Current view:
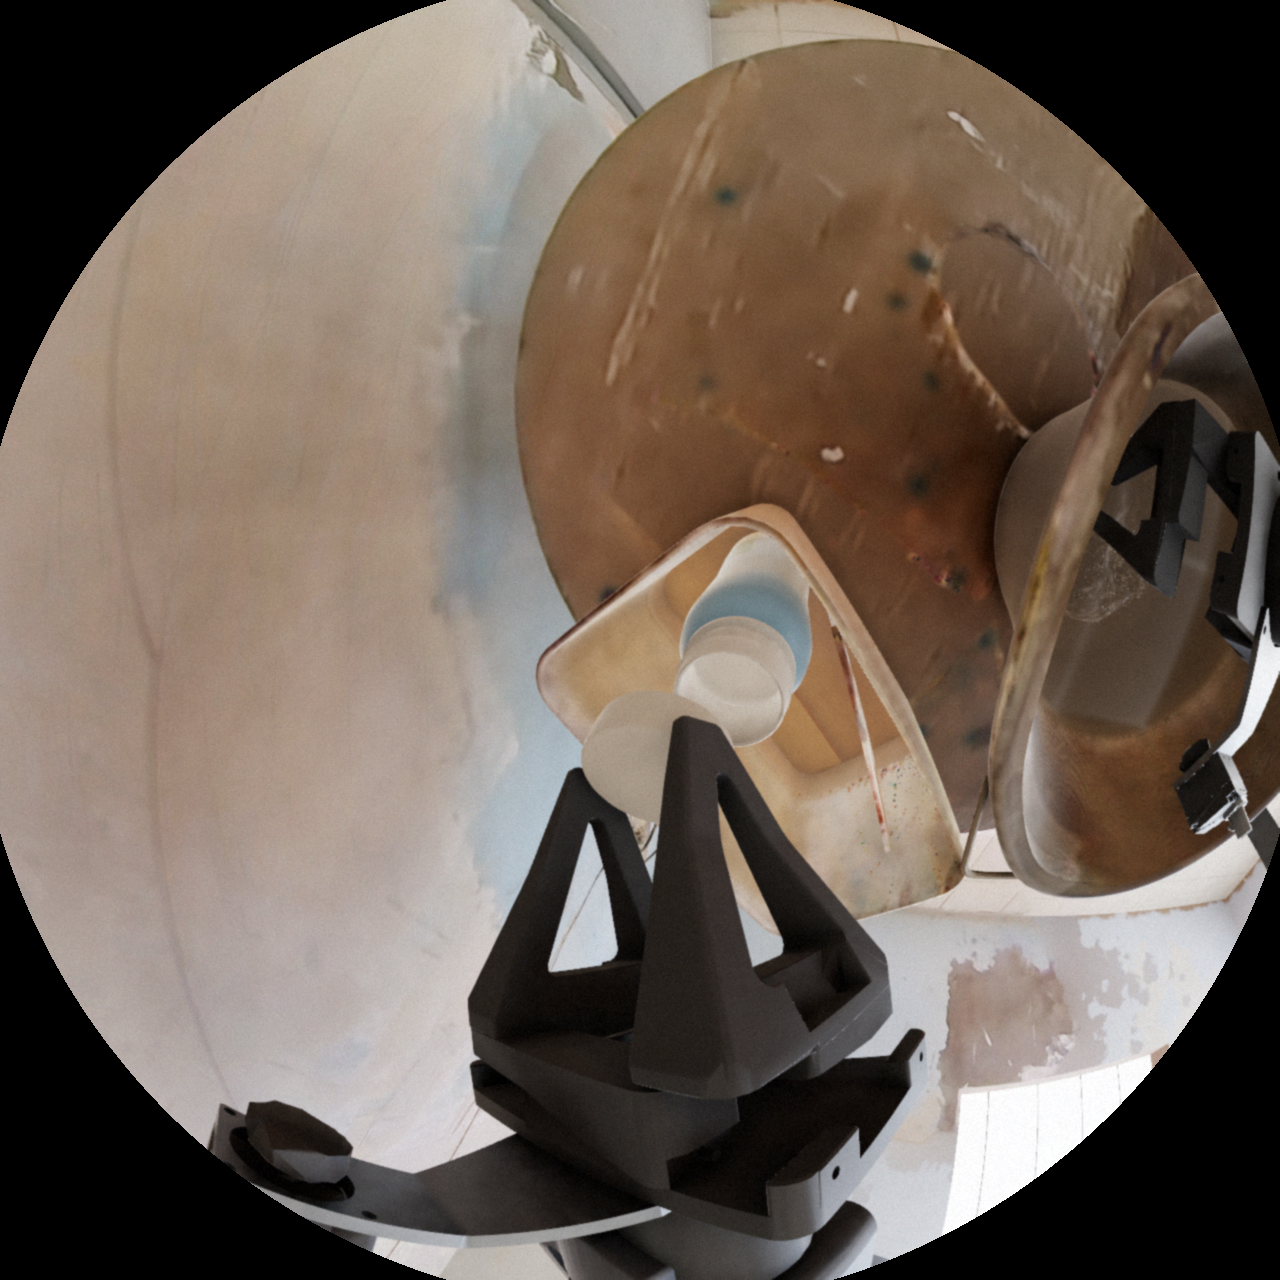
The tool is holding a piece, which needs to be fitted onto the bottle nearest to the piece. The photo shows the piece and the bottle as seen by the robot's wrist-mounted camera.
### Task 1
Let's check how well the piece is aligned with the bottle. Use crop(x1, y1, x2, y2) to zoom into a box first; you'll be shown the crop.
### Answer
crop(510, 600, 850, 940)
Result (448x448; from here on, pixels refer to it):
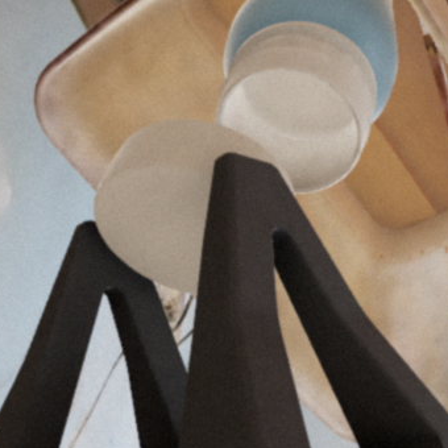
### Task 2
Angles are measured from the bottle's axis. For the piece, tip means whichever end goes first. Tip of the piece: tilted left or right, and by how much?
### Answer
Left by 3°
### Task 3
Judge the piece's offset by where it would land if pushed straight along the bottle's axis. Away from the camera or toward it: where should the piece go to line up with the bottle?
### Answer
Toward it
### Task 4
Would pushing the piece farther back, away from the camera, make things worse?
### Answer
Yes
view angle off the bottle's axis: 34°
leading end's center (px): (202, 192)
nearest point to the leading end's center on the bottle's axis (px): (274, 174)
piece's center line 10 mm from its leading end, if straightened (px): (188, 221)
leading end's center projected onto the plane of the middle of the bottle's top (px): (221, 153)
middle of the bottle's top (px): (287, 134)
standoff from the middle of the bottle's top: 1.53 cm
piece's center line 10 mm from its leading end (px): (190, 225)
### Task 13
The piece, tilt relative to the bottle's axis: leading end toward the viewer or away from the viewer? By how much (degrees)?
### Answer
6° toward
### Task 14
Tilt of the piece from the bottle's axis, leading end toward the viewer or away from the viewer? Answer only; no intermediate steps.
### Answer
toward
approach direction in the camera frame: [0.33, -0.42, 0.84]
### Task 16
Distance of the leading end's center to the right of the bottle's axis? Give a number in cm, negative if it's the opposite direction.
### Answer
-1.27
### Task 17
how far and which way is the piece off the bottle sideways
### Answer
12.7 mm left
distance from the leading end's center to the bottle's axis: 1.74 cm
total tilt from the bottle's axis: 7°
